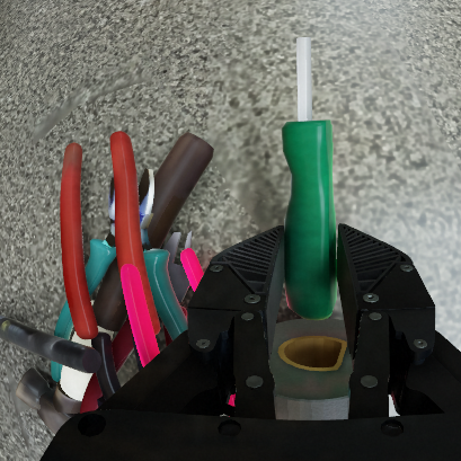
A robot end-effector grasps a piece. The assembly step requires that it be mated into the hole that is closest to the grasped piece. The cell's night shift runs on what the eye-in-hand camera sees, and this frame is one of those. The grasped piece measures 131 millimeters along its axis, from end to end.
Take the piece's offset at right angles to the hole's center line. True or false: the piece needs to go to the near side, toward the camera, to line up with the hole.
True
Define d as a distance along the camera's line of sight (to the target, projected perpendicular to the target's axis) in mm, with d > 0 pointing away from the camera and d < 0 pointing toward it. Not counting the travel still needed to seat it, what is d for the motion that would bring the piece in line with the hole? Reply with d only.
-17
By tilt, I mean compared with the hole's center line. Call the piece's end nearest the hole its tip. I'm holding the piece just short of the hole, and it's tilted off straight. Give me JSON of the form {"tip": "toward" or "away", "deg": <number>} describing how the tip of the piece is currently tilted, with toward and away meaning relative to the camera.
{"tip": "away", "deg": 5.5}
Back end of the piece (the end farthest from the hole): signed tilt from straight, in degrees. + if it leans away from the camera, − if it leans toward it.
-5.5°
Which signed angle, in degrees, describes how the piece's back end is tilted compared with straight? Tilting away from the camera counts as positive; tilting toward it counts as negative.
-5.5°
